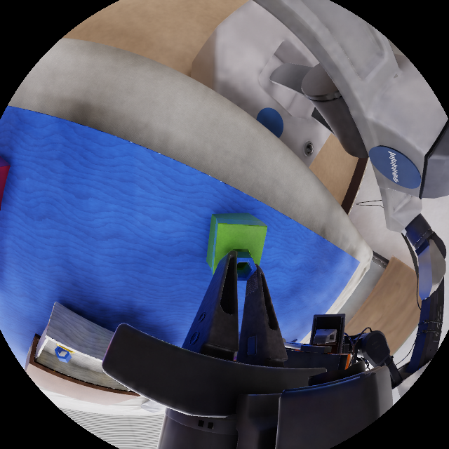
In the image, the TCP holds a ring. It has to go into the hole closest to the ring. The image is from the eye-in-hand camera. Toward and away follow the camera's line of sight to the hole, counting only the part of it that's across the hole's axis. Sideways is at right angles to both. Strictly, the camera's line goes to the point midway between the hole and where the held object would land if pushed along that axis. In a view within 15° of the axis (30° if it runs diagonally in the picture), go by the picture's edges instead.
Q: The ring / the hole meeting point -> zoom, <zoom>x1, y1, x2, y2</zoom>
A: <zoom>190, 220, 290, 320</zoom>
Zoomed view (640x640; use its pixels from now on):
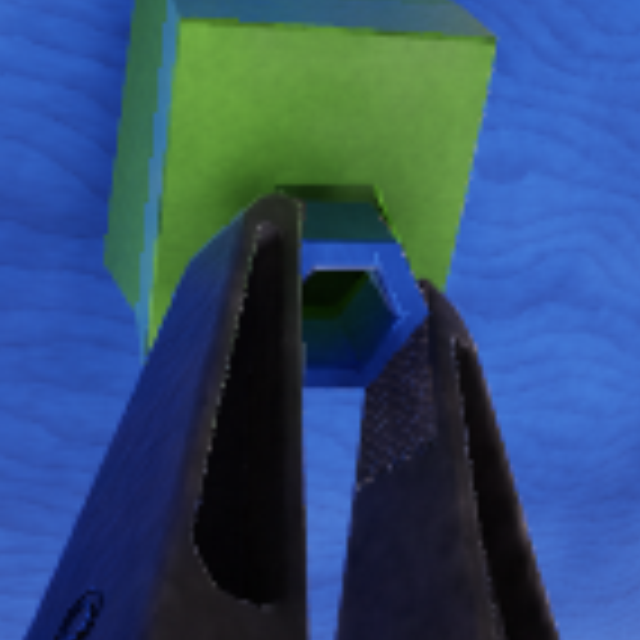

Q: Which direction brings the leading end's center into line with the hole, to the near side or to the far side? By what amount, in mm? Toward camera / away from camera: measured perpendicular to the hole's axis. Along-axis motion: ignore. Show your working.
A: Leading end at (315, 273), hole at (316, 262)
Gap along the axis ≈ 2.1 mm
Pushed straight in, it lands at (311, 265)
Its miss has a component of 0.6 px to the far side
Scale that way ≈ 6.55 px/mm
Offset = 0.6 / 6.55 = 0.1 mm
=> Near side, 0.1 mm

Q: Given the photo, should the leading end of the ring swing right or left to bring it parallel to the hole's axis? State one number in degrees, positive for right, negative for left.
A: 2

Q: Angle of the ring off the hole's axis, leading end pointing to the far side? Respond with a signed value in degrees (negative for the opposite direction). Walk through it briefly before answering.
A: Leading end at (315, 273)
10 mm back along its center line: (334, 310)
If it were straight, that would be at (333, 315)
The difference has a component of 4.1 px to the near side
At about 6.82 px/mm, that's 4.1 / 6.82 = 0.6 mm
Its rear end leans asin(0.6 / 10) = 3° that way, so its leading end points to the far side
=> 3

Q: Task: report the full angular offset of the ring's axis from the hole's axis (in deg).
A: 4°
